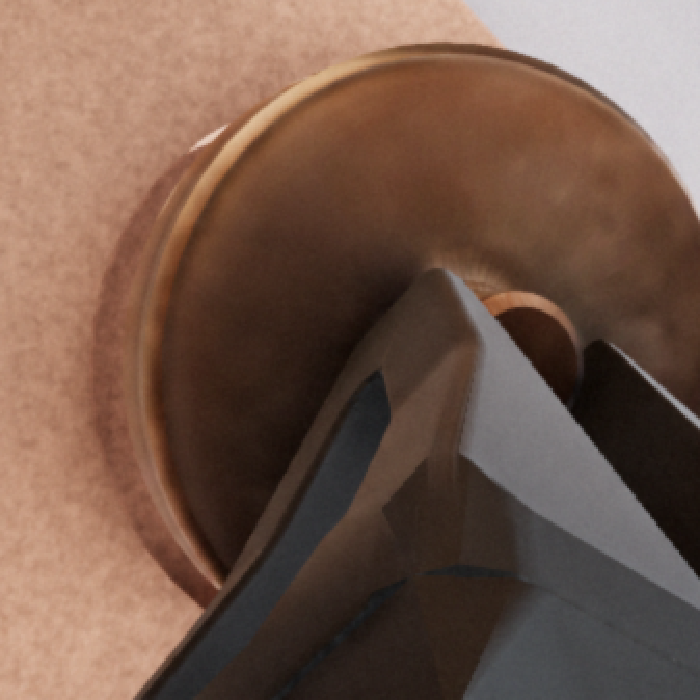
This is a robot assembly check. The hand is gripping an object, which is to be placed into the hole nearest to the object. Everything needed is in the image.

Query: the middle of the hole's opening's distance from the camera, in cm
18.1 cm
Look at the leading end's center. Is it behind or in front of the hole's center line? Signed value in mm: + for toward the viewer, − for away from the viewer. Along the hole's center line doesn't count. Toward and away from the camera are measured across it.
-0.1
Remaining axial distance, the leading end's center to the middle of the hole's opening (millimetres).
14.1 mm
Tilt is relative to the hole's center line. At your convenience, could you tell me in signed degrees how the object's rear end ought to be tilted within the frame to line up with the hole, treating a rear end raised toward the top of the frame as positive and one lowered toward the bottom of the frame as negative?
+8°
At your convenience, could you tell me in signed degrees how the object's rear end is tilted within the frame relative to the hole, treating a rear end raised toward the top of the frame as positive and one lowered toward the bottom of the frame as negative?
-8°
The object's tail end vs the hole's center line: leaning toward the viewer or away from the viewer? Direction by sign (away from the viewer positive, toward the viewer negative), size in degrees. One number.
-8
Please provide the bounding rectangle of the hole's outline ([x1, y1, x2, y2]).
[90, 97, 598, 661]
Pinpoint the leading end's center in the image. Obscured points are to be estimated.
(419, 353)
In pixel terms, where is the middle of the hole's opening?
(366, 368)
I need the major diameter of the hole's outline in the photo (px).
566
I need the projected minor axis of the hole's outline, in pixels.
505
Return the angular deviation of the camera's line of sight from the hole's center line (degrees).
26
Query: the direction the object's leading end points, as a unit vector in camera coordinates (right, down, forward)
[-0.38, 0.05, 0.93]
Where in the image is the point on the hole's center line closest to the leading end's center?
(419, 356)
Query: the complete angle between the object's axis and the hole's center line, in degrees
11
